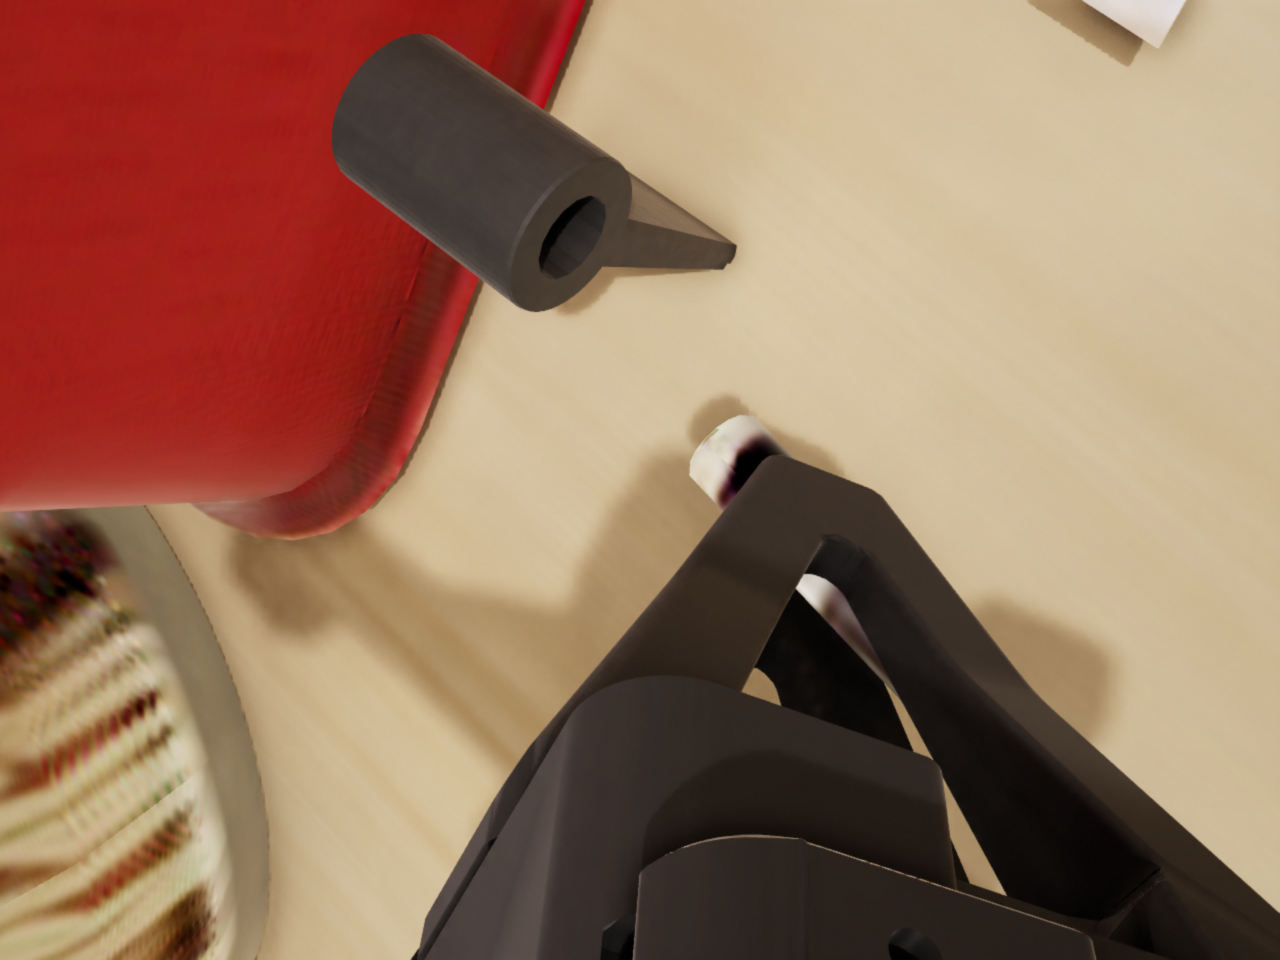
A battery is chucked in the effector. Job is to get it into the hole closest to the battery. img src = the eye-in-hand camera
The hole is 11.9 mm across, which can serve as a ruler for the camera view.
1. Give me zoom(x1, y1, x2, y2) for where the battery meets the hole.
zoom(410, 80, 850, 520)
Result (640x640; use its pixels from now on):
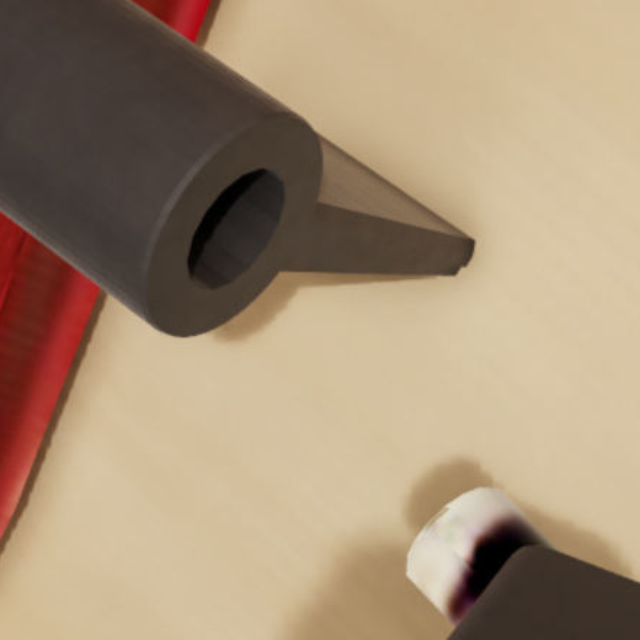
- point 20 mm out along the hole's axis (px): (408,353)
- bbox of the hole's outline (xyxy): [187, 169, 284, 289]
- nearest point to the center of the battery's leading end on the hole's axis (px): (512,429)
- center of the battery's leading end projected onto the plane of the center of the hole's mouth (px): (173,318)
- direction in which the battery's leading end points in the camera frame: [-0.62, -0.68, 0.39]
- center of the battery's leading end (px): (443,522)
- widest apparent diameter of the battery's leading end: 125 px
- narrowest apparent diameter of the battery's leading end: 47 px
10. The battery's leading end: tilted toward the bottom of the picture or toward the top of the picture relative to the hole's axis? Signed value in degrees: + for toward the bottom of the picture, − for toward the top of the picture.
-8.2
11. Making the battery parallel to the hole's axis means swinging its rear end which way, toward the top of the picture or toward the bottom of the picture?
up
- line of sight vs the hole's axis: 60.5 degrees
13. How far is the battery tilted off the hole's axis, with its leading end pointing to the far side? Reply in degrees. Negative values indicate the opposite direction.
2.7
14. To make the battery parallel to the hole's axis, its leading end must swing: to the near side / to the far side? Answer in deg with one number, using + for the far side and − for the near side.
-2.7
